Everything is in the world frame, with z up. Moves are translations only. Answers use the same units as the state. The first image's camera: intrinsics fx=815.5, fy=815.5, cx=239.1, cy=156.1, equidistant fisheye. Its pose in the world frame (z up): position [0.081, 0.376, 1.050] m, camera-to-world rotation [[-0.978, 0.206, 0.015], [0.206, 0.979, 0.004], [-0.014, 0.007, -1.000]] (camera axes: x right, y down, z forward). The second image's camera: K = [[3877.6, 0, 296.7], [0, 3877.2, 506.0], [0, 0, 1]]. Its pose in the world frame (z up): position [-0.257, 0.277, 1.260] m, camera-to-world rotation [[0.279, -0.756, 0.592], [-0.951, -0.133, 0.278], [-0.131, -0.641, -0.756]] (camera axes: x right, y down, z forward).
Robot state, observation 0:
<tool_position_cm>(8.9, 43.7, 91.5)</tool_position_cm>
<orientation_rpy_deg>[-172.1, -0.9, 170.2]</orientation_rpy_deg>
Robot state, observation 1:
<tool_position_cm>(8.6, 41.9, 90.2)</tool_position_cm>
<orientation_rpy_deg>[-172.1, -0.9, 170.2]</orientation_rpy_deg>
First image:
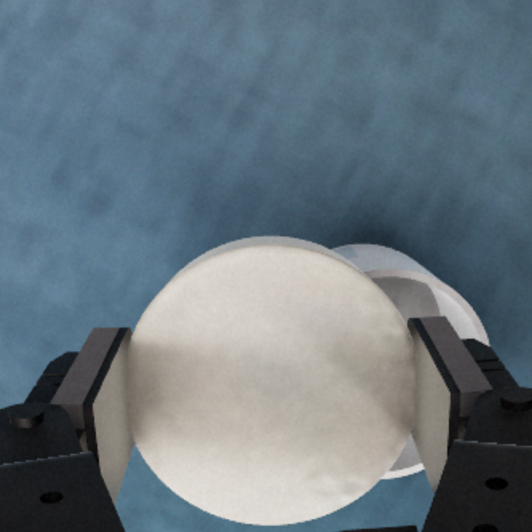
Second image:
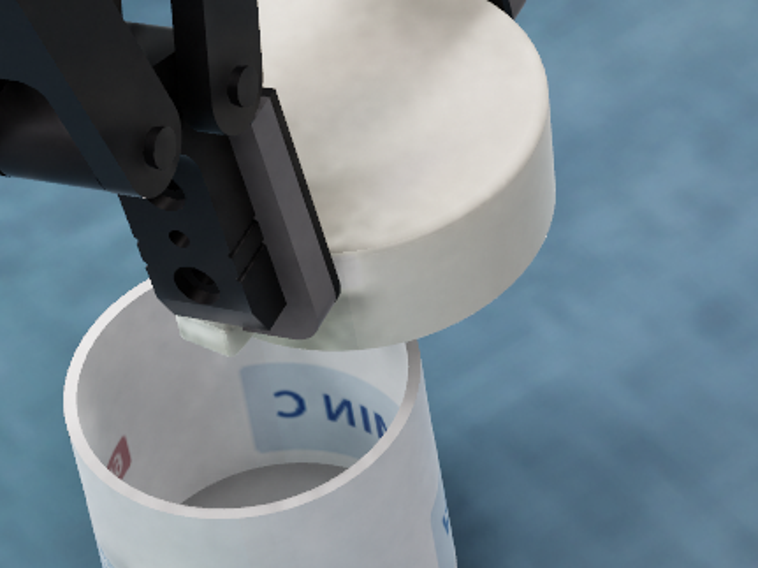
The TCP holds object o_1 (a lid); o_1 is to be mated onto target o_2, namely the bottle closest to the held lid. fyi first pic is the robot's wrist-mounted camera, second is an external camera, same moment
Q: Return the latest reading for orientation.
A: [-172.1, -0.9, 170.2]
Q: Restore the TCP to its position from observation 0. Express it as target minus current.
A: (0.3, 1.8, 1.3)
